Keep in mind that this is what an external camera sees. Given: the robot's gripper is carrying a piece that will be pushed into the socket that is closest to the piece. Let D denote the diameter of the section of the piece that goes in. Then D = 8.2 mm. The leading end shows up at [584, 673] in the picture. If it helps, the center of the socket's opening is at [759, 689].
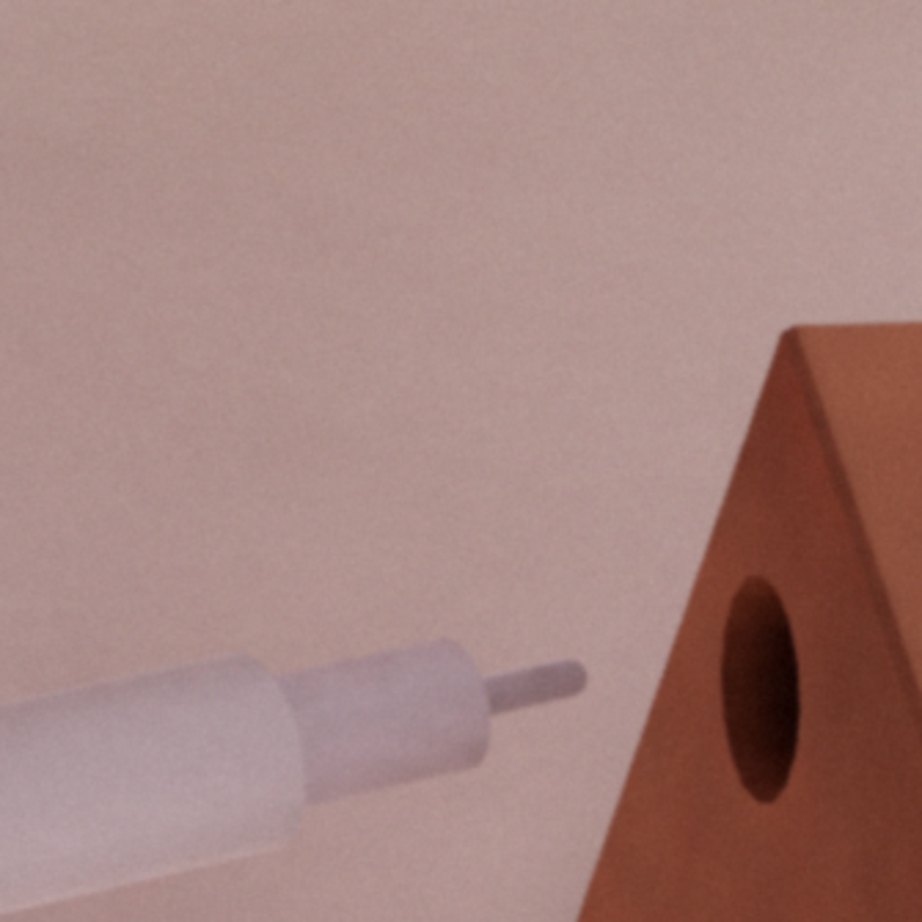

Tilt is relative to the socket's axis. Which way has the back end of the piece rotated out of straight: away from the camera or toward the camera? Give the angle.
Toward the camera, 12°

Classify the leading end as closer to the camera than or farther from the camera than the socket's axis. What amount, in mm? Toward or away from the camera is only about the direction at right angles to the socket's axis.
5 mm closer

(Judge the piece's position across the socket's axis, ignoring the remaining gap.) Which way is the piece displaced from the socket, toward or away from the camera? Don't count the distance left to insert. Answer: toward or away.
toward

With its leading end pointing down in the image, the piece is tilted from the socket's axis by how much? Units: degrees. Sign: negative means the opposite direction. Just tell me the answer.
-9

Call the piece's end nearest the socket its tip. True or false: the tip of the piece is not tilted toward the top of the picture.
False

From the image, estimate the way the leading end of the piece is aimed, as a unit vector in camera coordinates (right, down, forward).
[0.82, -0.21, 0.54]

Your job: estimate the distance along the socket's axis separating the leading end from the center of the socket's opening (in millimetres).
9

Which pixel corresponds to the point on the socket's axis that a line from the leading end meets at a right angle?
[548, 699]
